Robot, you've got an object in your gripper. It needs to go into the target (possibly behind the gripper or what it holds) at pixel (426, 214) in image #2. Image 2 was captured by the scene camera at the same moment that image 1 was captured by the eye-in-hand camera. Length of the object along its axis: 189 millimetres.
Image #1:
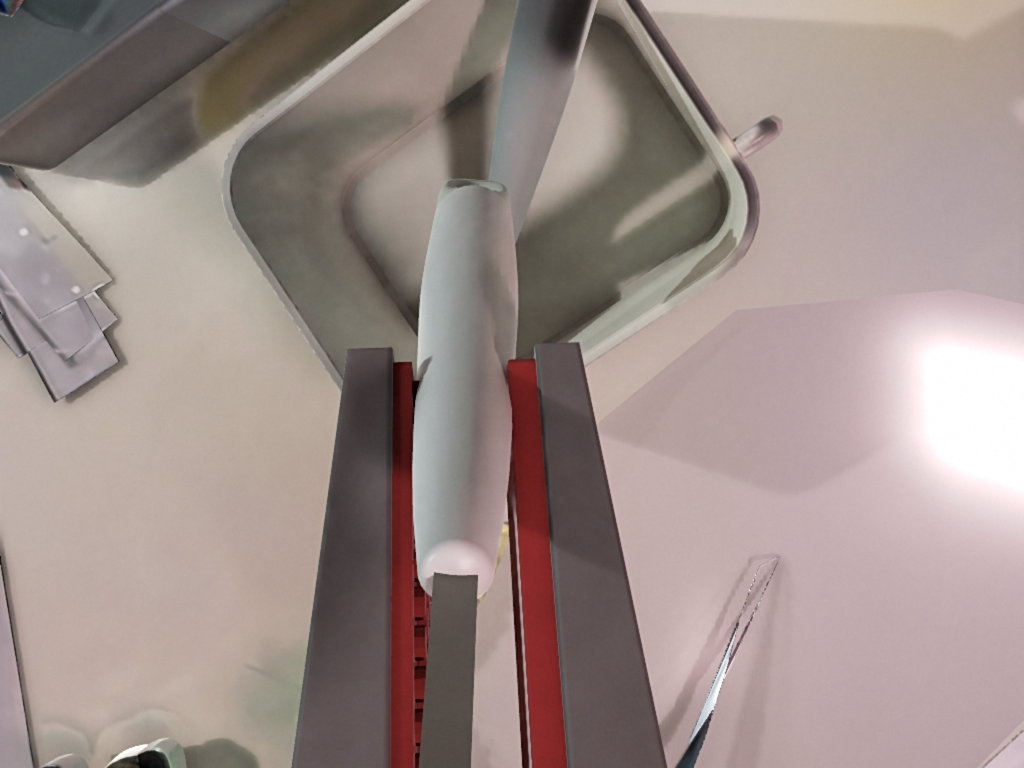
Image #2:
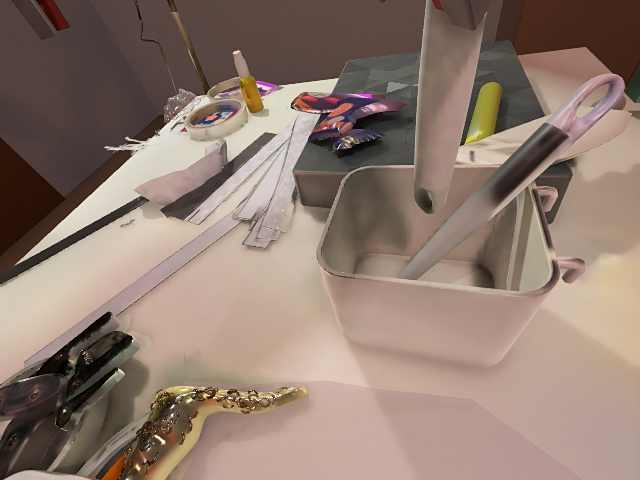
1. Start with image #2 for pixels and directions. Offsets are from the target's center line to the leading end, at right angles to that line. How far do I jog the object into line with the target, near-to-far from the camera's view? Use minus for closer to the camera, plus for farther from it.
-1.1 mm
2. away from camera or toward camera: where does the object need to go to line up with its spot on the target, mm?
toward camera, 1.1 mm
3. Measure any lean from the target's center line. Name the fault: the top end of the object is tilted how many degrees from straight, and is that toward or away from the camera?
17 degrees toward the camera
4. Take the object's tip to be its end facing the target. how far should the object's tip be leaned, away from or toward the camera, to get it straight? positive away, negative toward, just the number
-17°
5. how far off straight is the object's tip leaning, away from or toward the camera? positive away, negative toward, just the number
+17°
